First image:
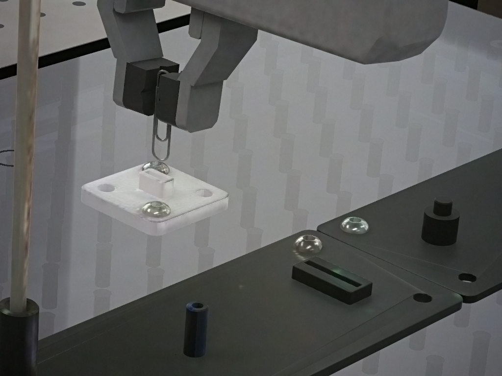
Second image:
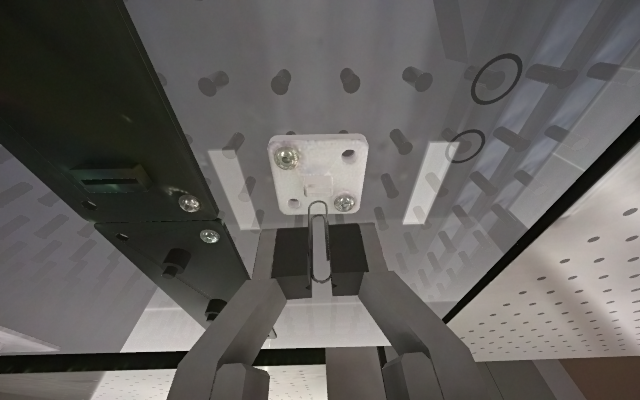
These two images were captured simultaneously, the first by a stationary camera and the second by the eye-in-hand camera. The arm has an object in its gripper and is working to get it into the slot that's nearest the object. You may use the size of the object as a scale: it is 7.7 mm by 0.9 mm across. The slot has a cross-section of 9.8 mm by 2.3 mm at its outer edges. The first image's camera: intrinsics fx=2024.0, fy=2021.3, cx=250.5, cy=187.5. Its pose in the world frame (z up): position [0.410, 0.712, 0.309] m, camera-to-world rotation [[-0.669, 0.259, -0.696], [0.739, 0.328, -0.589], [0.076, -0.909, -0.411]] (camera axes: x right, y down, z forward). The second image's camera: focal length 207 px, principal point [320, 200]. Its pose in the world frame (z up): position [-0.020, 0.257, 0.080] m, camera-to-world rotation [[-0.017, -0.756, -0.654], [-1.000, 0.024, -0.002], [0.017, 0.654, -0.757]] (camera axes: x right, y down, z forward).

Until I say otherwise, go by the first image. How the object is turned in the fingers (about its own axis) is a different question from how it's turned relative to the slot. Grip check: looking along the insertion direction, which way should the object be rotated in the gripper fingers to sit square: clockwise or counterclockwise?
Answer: Clockwise

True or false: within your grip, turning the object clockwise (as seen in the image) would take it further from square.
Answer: False

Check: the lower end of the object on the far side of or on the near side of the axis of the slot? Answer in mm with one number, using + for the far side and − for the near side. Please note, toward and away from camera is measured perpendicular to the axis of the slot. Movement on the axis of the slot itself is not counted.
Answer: 0.2

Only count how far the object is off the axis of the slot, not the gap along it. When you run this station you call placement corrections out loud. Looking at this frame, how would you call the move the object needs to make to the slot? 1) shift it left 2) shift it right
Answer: 1

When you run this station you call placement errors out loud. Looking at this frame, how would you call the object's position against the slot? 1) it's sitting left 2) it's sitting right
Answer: 2

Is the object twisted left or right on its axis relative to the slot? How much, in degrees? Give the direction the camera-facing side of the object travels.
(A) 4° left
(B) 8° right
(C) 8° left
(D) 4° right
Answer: B

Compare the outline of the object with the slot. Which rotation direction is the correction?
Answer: Clockwise

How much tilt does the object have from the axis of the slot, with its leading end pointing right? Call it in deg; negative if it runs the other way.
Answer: 0

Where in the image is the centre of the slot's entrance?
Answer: [156, 175]

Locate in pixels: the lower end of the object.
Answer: [160, 161]

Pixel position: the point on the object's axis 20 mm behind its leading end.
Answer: [163, 109]

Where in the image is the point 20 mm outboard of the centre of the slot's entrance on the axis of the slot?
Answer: [159, 124]

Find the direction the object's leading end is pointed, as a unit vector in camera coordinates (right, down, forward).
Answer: [-0.08, 0.92, 0.38]

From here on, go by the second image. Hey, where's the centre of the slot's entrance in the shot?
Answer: [318, 190]

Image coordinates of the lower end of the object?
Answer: [317, 200]

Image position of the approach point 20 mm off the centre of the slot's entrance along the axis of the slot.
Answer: [319, 226]

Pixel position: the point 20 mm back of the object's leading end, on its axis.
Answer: [319, 241]

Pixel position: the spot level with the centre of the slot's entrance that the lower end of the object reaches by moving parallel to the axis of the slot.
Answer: [317, 192]

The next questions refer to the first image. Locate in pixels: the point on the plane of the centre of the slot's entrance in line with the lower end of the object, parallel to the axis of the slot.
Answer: [159, 175]

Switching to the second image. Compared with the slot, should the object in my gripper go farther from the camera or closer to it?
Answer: It should go closer to the camera.

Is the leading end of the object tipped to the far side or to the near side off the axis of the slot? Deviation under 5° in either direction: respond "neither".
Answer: neither

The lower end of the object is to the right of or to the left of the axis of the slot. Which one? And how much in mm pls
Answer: left, 0.5 mm
